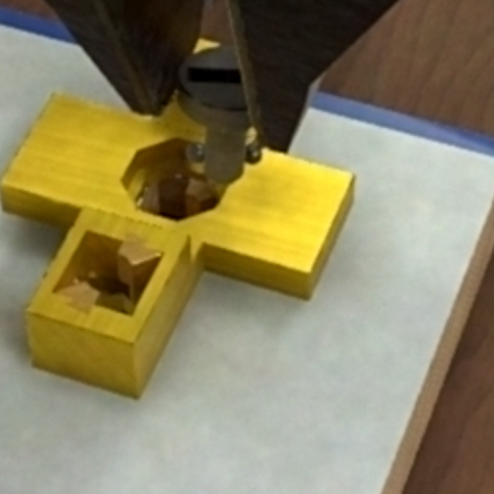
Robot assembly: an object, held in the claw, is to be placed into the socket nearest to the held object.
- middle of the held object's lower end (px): (222, 177)
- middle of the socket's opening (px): (176, 178)
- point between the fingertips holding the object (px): (231, 90)
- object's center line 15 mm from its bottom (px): (229, 94)
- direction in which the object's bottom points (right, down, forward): [-0.06, 0.76, 0.65]
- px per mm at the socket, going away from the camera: 5.2
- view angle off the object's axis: 49°
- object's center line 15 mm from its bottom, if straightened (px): (221, 104)
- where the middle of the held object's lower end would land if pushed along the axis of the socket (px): (223, 193)
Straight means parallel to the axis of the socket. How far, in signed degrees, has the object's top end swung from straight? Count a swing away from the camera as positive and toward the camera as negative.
+8°
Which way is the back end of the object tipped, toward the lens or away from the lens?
Away from the lens
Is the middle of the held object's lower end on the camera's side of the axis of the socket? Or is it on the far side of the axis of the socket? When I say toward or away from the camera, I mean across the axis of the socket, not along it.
camera's side
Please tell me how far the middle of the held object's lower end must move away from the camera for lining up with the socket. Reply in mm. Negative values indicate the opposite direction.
3.0
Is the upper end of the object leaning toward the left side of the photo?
No
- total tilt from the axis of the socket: 9°
